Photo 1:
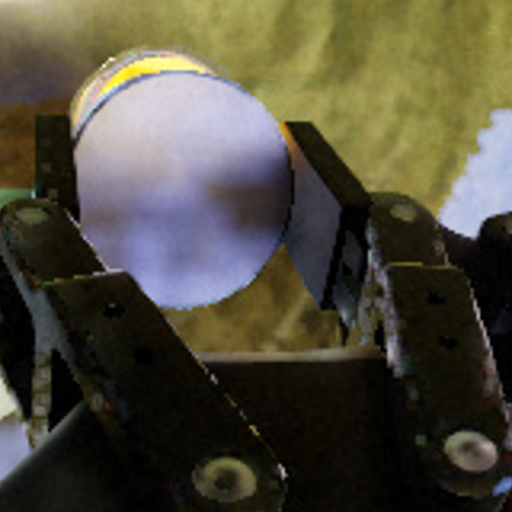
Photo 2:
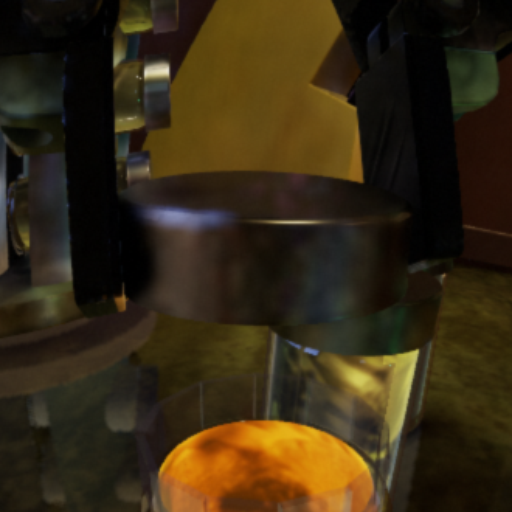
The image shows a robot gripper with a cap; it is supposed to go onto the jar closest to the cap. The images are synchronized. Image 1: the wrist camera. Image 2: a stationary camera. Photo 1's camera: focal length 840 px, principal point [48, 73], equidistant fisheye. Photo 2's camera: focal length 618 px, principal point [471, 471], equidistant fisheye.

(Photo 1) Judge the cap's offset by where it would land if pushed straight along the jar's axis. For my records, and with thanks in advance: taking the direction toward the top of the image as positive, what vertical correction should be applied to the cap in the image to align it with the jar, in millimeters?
+11.4 mm
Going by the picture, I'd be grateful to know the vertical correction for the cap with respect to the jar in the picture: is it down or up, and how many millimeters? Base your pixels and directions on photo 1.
Up, 11.4 mm
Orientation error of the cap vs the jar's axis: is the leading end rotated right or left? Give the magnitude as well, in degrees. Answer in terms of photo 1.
1° left
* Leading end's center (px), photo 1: [170, 184]
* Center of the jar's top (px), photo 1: [168, 131]
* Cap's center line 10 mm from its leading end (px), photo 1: [177, 186]
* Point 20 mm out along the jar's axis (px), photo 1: [179, 128]
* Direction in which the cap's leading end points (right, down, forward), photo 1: [0.02, 0.09, 1.00]
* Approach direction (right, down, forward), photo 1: [0.03, 0.10, 0.99]
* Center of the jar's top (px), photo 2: [264, 427]
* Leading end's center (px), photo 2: [262, 272]
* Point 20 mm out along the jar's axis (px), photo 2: [270, 302]
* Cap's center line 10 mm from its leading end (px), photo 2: [266, 208]
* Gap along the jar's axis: 2.09 cm
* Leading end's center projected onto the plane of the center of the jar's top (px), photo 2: [256, 392]
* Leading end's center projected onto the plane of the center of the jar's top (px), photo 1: [160, 182]
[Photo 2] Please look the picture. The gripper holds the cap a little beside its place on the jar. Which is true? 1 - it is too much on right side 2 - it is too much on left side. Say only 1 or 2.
2
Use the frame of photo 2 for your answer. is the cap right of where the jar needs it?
no
